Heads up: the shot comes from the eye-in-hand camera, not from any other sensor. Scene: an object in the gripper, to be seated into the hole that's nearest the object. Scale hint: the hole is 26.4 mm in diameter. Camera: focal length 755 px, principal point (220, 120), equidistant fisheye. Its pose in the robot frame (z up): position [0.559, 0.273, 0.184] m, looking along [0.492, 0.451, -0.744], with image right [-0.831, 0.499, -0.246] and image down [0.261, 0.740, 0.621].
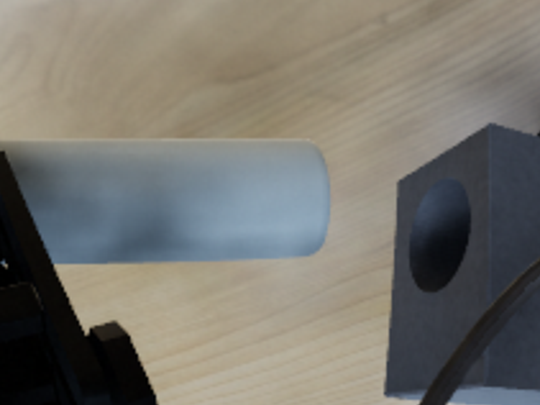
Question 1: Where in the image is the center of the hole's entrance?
(438, 234)

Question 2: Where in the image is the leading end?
(312, 197)

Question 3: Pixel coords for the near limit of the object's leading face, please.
(333, 201)

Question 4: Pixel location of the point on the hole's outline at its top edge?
(449, 177)

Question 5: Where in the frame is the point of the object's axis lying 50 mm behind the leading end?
(65, 201)

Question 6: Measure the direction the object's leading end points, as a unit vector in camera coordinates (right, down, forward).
[0.98, 0.00, 0.22]

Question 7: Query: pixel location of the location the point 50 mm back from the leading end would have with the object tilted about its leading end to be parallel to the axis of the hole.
(71, 143)

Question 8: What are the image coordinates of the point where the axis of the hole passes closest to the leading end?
(304, 207)

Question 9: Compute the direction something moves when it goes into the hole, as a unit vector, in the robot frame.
[-0.63, 0.74, -0.25]

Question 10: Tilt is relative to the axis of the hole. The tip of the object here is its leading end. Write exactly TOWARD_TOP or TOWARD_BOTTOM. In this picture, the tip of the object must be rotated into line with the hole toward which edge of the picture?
TOWARD_BOTTOM

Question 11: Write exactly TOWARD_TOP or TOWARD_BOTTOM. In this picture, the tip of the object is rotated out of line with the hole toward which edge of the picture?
TOWARD_TOP

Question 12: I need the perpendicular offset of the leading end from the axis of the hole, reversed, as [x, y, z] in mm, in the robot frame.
[3.2, 2.5, -0.5]

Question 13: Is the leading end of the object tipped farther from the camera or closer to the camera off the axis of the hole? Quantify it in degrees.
0°

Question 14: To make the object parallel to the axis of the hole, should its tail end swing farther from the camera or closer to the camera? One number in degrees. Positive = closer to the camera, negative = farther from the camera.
0

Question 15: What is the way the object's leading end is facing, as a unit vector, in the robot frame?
[-0.70, 0.59, -0.40]

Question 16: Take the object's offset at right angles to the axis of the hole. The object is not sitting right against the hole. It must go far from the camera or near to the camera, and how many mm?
Far from the camera, by 3.4 mm.

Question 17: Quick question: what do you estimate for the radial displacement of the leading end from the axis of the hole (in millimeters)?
4.1 mm
